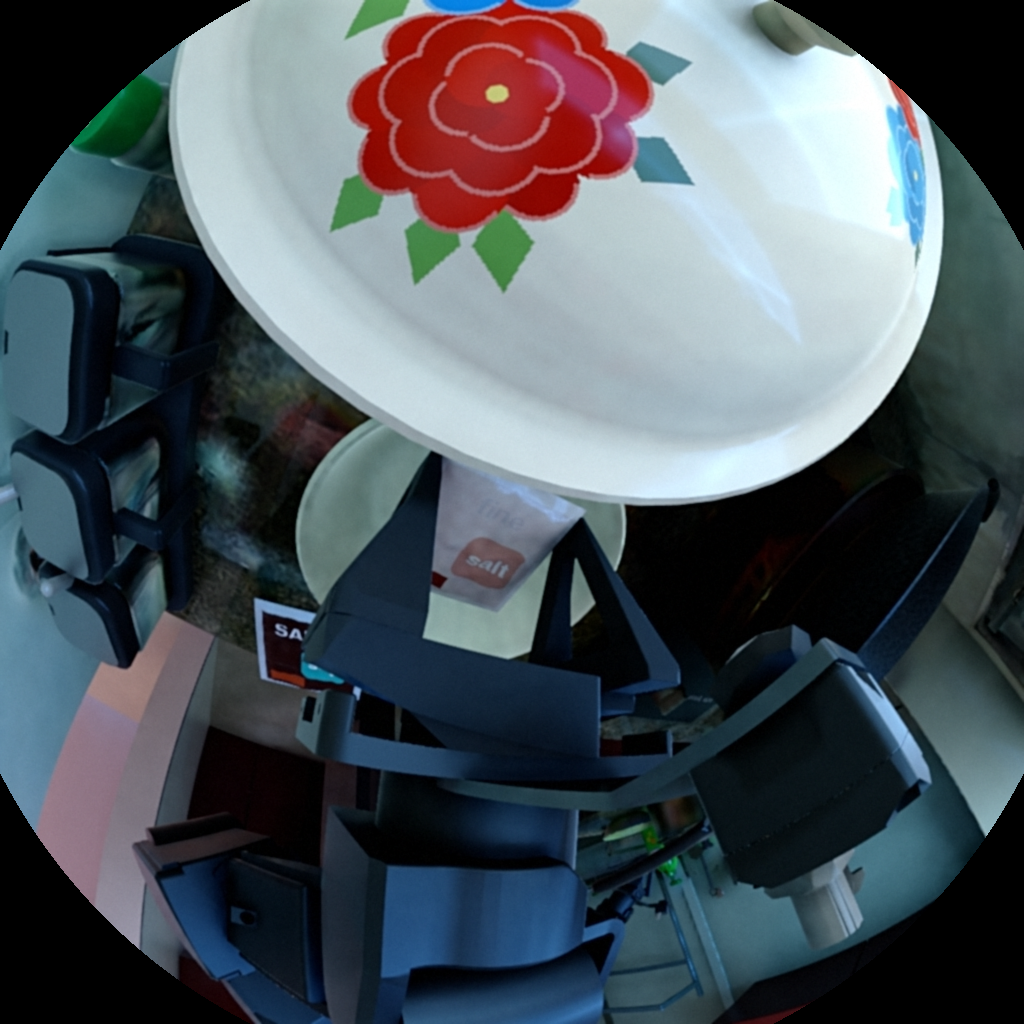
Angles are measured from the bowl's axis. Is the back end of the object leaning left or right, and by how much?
Left, 2°
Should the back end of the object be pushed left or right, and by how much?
Right, 2°
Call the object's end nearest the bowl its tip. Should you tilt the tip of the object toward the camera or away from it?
away
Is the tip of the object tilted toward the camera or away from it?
toward
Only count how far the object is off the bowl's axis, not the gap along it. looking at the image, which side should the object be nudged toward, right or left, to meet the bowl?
left
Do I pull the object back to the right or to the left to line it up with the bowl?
left
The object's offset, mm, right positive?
5.7 mm
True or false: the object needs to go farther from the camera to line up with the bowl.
True
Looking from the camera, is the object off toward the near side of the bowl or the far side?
Near side
